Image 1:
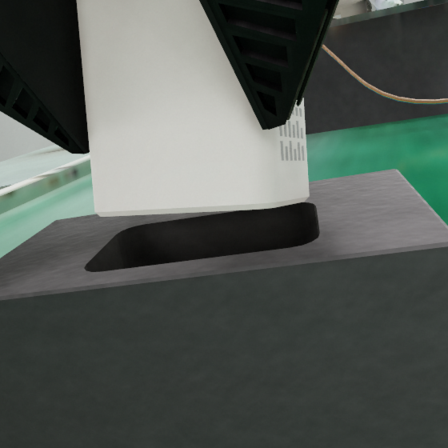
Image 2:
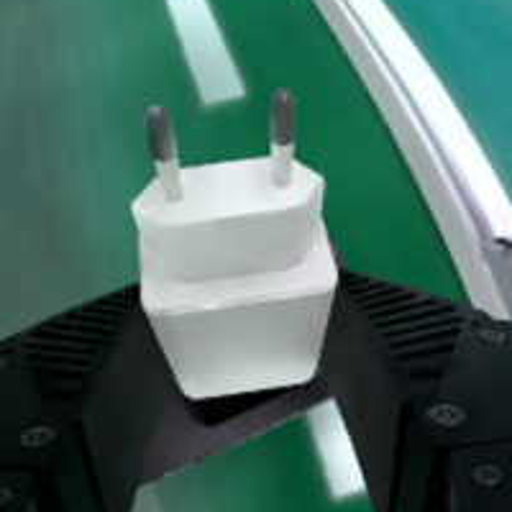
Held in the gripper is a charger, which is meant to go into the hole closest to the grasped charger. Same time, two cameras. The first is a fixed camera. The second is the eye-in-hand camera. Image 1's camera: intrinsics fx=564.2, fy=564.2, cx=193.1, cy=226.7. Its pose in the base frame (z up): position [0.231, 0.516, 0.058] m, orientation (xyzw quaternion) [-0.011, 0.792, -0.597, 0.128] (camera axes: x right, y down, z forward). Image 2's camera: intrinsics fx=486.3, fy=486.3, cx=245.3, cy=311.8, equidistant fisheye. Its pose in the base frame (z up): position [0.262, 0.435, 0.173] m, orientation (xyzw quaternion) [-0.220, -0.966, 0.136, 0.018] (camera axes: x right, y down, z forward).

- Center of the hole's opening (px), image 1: (205, 234)
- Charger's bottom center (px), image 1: (202, 209)
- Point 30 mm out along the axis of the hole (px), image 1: (176, 84)
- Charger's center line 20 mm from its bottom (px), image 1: (194, 109)
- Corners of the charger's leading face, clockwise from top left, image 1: (85, 218), (153, 209), (315, 201), (272, 210)
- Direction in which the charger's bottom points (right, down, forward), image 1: [0.07, 0.99, 0.07]
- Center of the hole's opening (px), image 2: (244, 356)
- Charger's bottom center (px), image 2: (244, 352)
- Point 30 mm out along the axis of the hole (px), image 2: (241, 334)
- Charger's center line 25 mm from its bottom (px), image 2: (240, 312)
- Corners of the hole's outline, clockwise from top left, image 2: (158, 343), (287, 283), (332, 369), (198, 433)
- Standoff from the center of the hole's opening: 5.1 mm
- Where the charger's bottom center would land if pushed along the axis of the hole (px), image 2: (245, 355)
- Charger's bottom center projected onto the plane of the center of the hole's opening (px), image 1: (206, 233)
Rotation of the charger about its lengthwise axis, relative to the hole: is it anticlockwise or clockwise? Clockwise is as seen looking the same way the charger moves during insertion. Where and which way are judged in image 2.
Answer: Clockwise
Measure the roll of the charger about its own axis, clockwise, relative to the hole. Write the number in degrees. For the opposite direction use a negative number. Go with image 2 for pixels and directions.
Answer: 17
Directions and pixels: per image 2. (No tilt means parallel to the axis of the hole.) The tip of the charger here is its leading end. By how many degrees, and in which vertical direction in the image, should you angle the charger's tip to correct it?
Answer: 12° up
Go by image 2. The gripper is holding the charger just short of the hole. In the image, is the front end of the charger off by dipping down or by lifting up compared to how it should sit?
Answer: down
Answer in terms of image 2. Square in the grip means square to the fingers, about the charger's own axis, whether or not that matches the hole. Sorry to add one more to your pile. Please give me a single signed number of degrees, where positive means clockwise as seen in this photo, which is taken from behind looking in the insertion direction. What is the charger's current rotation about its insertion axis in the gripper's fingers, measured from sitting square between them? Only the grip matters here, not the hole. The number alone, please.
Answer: -6
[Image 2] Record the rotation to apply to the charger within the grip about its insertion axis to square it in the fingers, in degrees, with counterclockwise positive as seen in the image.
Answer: -6°
